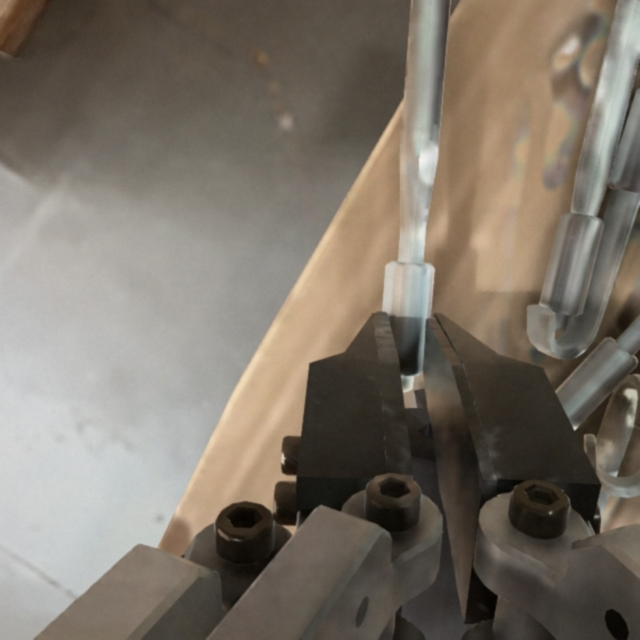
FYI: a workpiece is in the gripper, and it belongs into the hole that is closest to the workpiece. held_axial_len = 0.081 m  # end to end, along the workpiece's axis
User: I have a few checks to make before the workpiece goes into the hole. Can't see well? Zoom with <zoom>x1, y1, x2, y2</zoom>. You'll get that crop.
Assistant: <zoom>270, 190, 540, 460</zoom>
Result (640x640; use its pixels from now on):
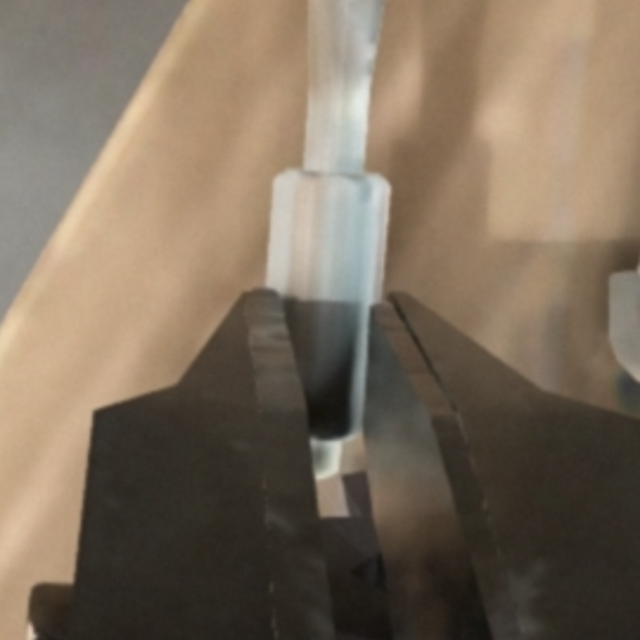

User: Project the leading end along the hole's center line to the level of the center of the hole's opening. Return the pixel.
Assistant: (302, 547)

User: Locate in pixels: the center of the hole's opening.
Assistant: (426, 578)

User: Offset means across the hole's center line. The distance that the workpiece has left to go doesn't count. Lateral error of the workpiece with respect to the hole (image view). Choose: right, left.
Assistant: Left

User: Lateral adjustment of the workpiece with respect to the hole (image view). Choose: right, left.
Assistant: Right

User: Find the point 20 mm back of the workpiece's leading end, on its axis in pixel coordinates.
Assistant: (329, 218)

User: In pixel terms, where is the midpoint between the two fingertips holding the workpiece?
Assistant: (314, 312)

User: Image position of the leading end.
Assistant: (309, 475)

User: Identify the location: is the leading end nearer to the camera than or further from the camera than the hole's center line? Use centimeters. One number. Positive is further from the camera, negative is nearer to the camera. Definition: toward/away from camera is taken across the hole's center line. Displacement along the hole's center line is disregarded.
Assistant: 0.4

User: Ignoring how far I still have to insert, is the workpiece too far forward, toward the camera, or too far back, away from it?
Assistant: It's too far back.

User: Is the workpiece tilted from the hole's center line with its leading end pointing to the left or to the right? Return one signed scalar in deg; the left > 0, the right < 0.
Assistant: -1

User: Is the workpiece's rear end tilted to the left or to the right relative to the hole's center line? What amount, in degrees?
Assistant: Left, 1°

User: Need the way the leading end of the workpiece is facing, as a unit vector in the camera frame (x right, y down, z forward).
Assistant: [-0.06, 0.99, 0.15]

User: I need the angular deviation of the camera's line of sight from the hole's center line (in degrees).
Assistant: 72°
